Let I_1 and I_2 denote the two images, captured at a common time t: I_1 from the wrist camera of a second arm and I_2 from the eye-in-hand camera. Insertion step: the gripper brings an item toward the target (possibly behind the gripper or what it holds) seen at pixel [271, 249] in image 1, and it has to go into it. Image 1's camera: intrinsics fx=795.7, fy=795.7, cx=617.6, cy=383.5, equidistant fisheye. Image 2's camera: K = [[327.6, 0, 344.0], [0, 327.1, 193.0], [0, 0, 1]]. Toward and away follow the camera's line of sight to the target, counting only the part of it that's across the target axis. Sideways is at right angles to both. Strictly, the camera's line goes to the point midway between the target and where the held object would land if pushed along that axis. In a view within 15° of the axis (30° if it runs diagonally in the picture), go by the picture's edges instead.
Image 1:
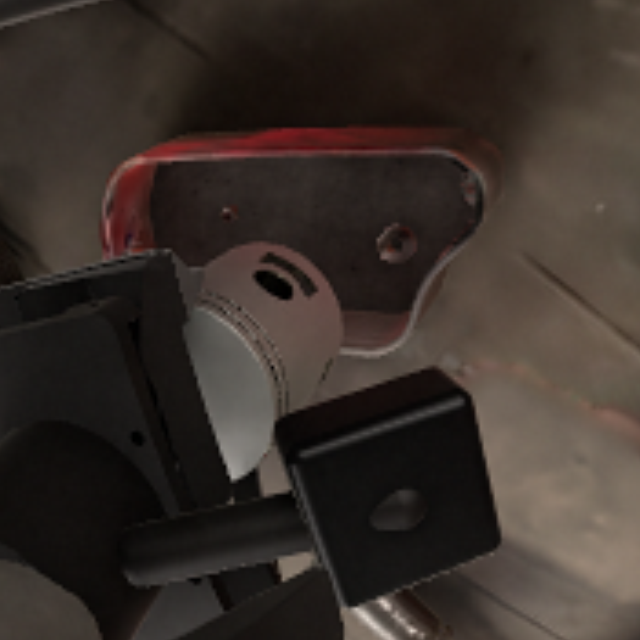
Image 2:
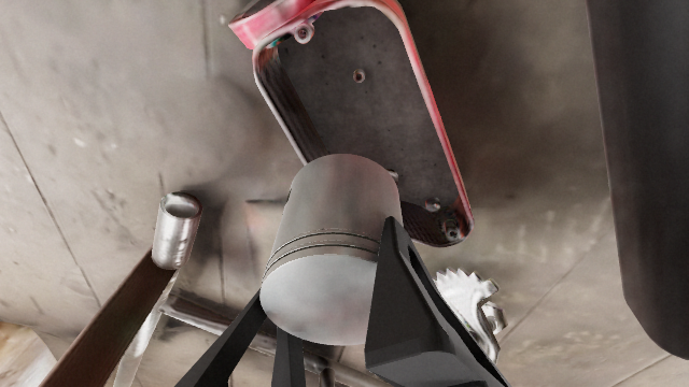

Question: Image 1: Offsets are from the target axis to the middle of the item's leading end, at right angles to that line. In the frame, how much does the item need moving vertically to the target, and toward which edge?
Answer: 21.9 mm, toward the top edge
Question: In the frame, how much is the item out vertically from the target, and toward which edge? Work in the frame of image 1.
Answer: 21.9 mm, toward the bottom edge
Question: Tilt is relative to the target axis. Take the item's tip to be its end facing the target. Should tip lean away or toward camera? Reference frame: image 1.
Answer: toward
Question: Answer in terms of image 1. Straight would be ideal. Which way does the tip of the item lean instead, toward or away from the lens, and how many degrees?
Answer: Away from the lens, 3°
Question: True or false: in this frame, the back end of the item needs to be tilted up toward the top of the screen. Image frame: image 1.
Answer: False
